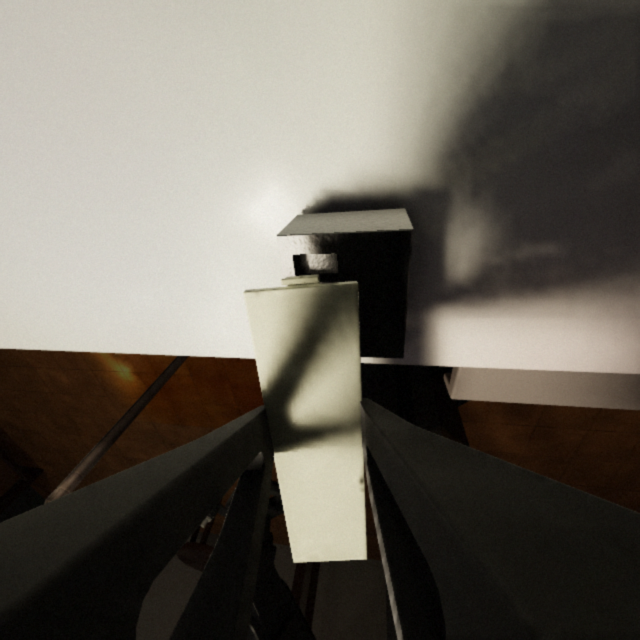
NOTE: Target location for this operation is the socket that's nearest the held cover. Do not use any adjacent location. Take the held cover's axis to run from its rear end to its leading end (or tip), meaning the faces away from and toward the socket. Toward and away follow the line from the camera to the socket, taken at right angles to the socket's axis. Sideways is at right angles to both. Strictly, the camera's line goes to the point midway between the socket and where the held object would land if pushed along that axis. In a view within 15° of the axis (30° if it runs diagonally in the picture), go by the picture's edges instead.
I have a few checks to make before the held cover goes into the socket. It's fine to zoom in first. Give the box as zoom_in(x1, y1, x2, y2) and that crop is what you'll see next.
zoom_in(260, 230, 370, 340)
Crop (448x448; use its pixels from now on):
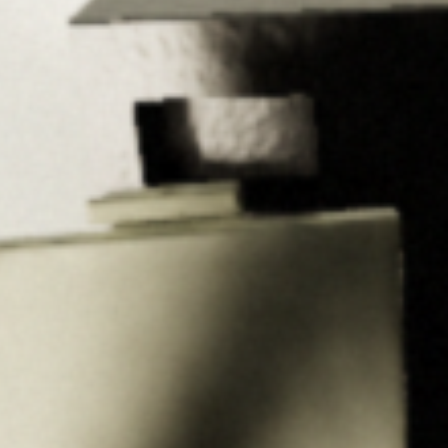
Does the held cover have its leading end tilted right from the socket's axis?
no
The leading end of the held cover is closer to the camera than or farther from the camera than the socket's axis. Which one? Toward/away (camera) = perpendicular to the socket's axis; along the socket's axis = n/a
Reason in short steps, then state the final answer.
Leading end at (176, 205), socket at (227, 157)
Gap along the axis ≈ 13.5 mm
Pushed straight in, it lands at (211, 136)
Its miss has a component of 11.1 px closer to the camera
Scale that way ≈ 11.4 px/mm
Offset = 11.1 / 11.4 = 1.0 mm
So: closer
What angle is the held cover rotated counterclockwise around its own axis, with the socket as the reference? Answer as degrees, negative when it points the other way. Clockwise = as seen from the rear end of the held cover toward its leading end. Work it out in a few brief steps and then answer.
Across its leading end, its midline runs from (111, 210) to (242, 199)
Matched to the socket, that would run from (111, 209) to (242, 200)
So it's rolled about 0°
So: 0
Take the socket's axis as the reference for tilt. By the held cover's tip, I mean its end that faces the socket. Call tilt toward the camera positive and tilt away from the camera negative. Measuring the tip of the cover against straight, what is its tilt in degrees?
-13°
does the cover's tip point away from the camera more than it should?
yes
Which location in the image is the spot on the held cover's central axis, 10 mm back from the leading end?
(168, 243)
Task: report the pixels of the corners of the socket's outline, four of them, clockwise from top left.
(131, 100), (313, 94), (320, 212), (147, 214)
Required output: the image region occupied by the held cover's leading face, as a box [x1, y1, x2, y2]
[108, 175, 244, 234]
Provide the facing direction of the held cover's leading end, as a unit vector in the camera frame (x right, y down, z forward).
[0.00, -0.37, 0.93]
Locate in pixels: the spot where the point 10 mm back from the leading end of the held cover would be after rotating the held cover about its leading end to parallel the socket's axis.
(144, 268)
